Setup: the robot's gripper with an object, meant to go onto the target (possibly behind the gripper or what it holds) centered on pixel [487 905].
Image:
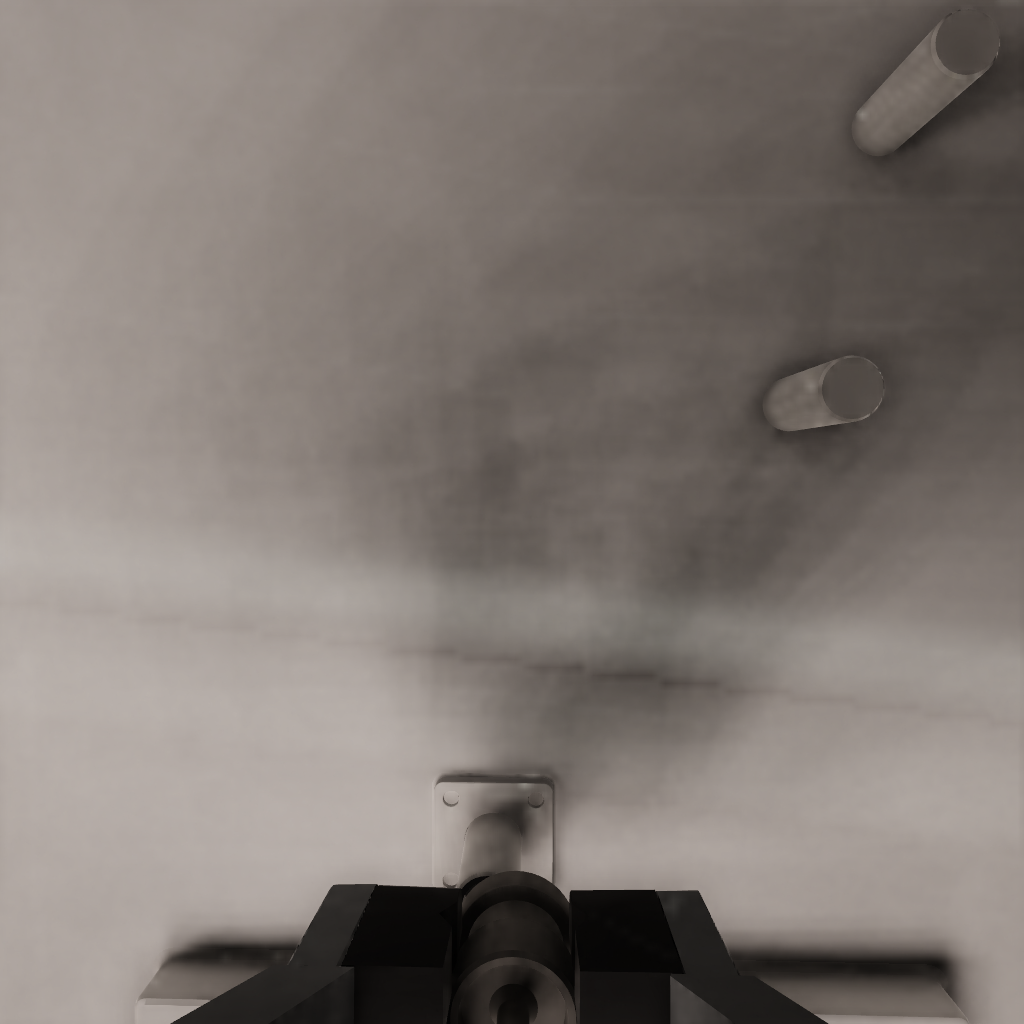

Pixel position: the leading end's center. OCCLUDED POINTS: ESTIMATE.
(516,928)
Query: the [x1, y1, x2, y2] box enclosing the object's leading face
[456, 868, 576, 988]
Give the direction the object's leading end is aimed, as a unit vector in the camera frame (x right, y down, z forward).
[0.03, 0.00, 1.00]
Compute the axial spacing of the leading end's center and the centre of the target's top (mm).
1
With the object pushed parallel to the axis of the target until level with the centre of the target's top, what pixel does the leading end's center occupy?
(516,921)
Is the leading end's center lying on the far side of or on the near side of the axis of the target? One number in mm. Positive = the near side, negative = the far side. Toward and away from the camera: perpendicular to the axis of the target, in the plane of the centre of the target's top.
-2
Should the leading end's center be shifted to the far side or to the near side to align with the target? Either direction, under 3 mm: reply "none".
none
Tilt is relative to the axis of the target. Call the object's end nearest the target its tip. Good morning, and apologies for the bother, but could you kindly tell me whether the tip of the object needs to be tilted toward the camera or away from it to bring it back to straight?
Toward
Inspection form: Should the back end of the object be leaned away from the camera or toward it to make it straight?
The back end should be leaned 3° away from the camera.
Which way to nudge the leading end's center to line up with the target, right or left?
left
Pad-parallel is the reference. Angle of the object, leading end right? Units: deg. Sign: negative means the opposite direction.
0
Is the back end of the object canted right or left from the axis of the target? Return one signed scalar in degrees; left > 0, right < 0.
0
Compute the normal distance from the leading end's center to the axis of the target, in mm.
4
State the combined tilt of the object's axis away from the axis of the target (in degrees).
3
